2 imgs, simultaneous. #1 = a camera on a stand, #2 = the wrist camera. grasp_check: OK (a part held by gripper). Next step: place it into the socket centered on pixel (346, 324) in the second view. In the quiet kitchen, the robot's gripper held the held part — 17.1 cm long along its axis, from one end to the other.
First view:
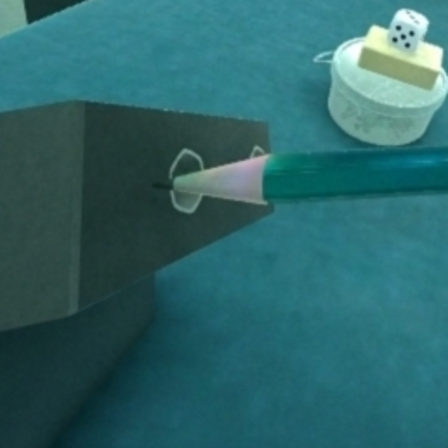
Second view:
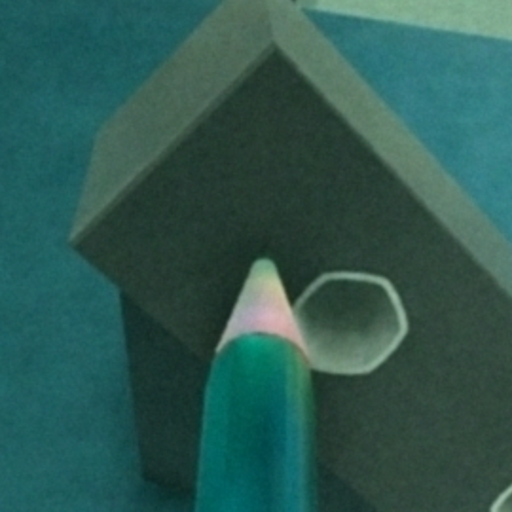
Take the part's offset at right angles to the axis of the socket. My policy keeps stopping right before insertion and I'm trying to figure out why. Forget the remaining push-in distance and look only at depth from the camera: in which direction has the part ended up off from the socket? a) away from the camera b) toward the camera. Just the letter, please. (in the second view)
b
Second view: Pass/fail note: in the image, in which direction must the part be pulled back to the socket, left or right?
Right
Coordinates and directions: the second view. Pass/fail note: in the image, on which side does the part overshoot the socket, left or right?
Left
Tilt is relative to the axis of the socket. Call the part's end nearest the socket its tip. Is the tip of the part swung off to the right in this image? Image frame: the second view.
Yes.
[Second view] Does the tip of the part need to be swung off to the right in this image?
No.
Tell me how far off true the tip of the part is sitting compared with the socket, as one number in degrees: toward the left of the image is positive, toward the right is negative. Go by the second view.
-5°
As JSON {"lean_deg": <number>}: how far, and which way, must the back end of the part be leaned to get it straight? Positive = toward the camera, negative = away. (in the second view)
{"lean_deg": 8}
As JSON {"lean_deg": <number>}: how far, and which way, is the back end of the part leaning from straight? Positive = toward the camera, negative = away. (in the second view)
{"lean_deg": -8}
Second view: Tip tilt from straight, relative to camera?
8° toward the camera.
